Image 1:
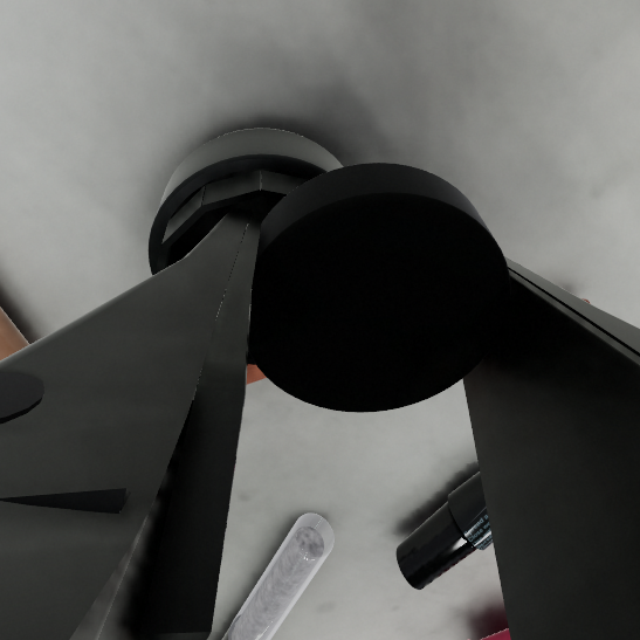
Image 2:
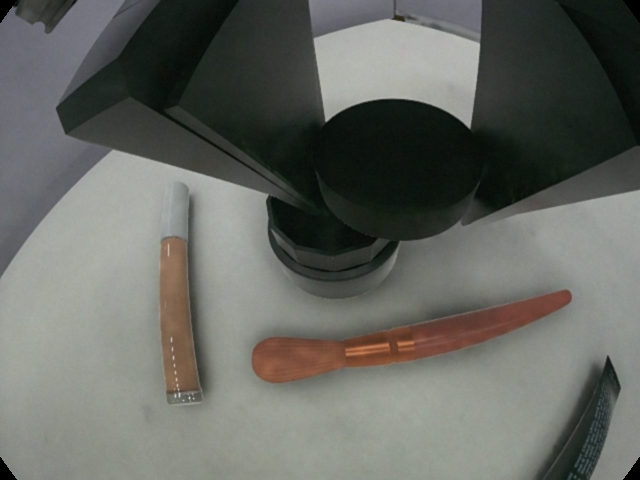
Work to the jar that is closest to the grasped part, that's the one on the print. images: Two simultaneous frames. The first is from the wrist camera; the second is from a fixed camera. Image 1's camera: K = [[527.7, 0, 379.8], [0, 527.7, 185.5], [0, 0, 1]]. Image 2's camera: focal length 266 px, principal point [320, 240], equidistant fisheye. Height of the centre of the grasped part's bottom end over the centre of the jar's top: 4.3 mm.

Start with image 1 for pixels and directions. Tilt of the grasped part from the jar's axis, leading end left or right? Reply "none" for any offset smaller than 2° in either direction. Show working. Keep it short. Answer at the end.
Leading end at [371, 273]
10 mm back along its center line: [378, 306]
If it were straight, that would be at [381, 304]
The difference has a component of 3.5 px left
At about 5.59 px/mm, that's 3.5 / 5.59 = 0.6 mm
Its tail end leans asin(0.6 / 10) = 3° that way, so its leading end points right
Final answer: right

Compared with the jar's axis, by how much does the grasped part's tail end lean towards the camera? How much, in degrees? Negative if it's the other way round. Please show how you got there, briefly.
If it were straight, the grasped part would be seen about 36° from end-on
It's seen about 36° from end-on
Its tail end leans 36 - 36 = 0°
Final answer: 0

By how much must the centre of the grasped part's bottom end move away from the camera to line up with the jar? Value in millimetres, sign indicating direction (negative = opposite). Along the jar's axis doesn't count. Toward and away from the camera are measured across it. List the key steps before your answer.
Image 1: leading end at [371, 273], jar at [264, 285]
Image 2: leading end at [397, 173], jar at [331, 196]
Let g be the gap along the axis, d the offset away from image 1's camera, and s the offset to the right in image 1
s ≈ 20.7 mm
In image 1 it looks -1.3 mm out along the axis: 0.58 g + 0.81 d - 0.14 s = -1.3
In image 2 it looks 4.6 mm out along the axis: 0.66 g - 0.75 d + 0.04 s = 4.6
Solving: g = 4.4 mm, d = -1.2 mm
Final answer: 1.2
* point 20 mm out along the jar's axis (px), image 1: [265, 357]
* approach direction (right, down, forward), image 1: [-0.20, -0.42, 0.88]
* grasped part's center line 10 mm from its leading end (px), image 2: [398, 148]
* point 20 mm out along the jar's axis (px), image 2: [324, 144]
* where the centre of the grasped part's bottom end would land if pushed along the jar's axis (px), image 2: [395, 183]
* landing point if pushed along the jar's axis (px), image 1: [367, 261]
